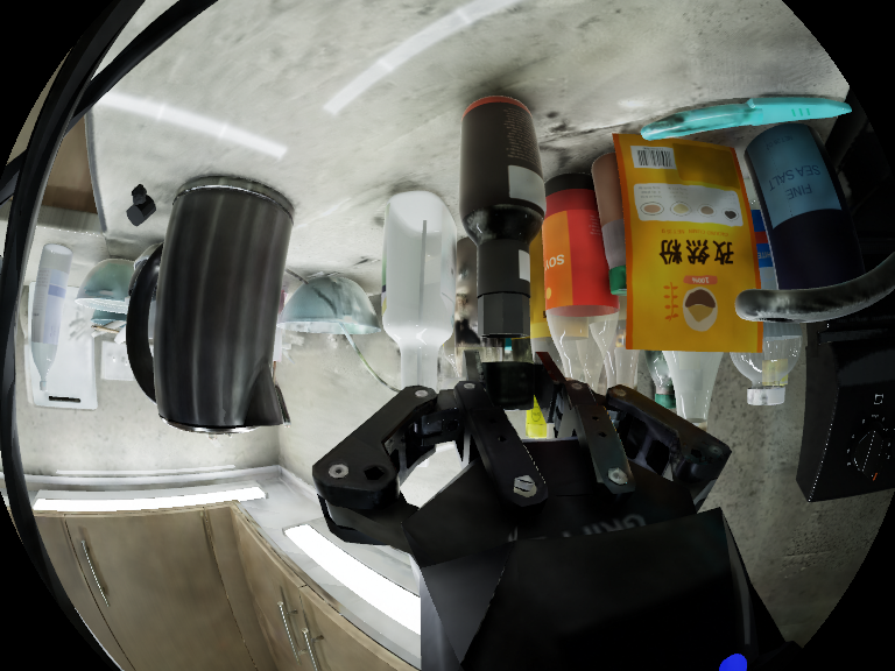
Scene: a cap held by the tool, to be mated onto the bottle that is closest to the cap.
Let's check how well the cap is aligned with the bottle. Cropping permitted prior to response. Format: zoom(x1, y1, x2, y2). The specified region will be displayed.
zoom(450, 330, 570, 450)
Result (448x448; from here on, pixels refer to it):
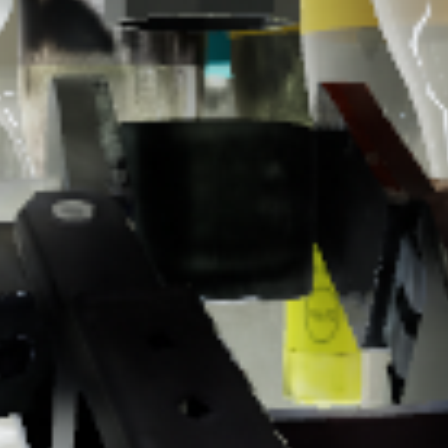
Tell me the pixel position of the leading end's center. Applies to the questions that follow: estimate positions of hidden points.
(200, 129)
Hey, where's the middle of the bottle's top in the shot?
(201, 24)
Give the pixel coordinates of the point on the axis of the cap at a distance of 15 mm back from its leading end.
(201, 233)
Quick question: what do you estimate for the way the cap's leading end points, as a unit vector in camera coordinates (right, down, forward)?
[0.01, -0.98, 0.18]
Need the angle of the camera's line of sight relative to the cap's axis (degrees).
85
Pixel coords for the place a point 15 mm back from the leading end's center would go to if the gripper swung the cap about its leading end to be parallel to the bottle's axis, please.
(199, 233)
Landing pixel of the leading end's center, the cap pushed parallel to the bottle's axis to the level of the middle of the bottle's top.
(200, 24)
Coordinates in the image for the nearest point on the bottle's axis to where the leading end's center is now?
(202, 129)
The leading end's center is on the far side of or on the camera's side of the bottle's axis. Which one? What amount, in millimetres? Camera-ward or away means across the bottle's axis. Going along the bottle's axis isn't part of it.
Can't tell exactly from this view: probably between 17.0 mm to the camera's side and 11.0 mm to the far side. I'd look again from closer, or from another side.
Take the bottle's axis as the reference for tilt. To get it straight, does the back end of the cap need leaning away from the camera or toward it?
Away from the camera
